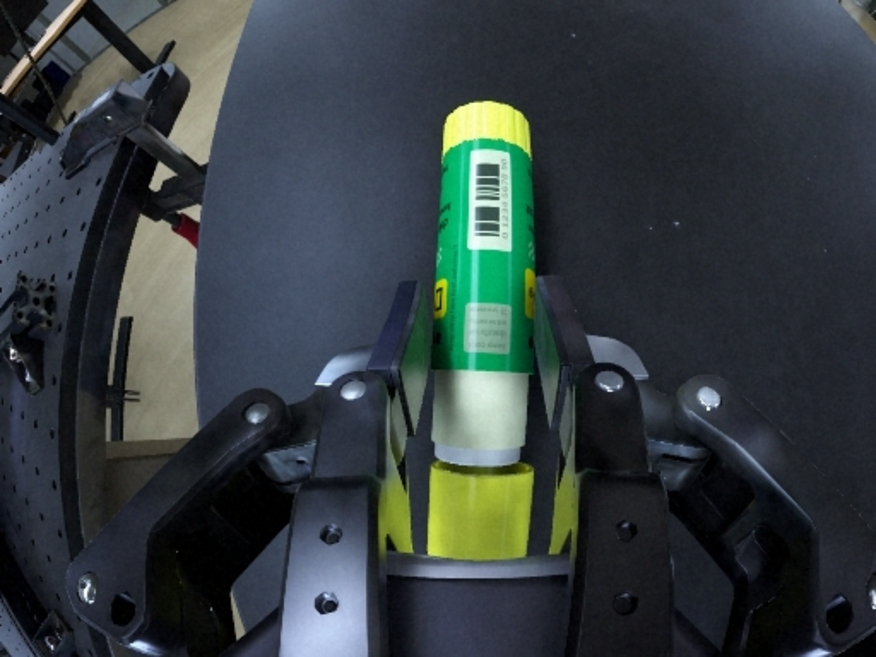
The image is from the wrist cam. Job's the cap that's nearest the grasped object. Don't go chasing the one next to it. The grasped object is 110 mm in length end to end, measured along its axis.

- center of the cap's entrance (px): [482, 466]
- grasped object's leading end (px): [477, 458]
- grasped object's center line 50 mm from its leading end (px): [485, 288]
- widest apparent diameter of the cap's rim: 93 px
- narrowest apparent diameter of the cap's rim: 16 px
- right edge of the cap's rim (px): [528, 467]
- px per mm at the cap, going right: 3.4
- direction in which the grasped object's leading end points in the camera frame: [-0.05, 0.99, -0.14]
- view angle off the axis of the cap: 80.1°
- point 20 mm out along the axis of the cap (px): [485, 399]
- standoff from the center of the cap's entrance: 3 mm
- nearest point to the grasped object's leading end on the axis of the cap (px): [482, 457]
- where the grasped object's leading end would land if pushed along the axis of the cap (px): [476, 467]
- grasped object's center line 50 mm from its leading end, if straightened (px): [483, 290]

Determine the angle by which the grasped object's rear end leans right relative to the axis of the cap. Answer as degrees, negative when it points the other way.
0.7

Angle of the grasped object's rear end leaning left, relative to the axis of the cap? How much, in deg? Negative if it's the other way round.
-0.7

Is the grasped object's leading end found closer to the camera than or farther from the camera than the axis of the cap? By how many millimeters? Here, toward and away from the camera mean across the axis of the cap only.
Unclear from this view: probably between 10 mm closer and 3 mm farther. I'd look again from closer, or from another side.

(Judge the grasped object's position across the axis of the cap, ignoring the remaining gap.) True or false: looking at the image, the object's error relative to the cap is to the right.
False

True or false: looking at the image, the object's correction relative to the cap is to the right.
True
